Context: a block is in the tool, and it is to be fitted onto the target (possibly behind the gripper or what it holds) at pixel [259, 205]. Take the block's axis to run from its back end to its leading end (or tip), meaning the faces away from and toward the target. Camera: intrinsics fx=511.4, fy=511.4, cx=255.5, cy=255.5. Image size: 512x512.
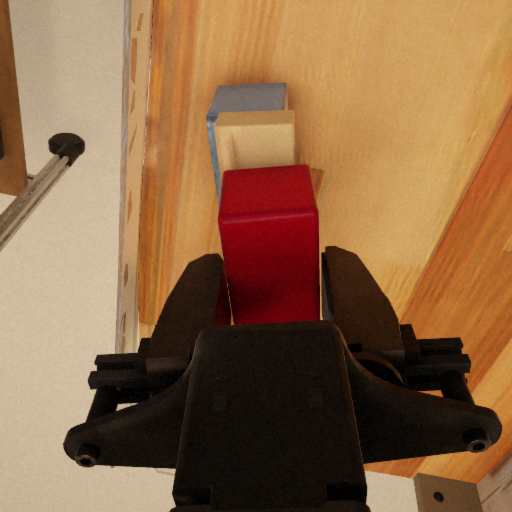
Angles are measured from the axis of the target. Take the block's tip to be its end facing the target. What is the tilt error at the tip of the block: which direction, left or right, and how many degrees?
Left, 5°

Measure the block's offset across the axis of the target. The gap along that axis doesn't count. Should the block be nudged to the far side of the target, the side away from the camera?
No

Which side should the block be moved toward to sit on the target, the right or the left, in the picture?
left

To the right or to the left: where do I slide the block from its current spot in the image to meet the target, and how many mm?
To the left, 6.4 mm

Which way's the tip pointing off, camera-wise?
Away from the camera.

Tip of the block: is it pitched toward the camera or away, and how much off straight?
Away, 2°
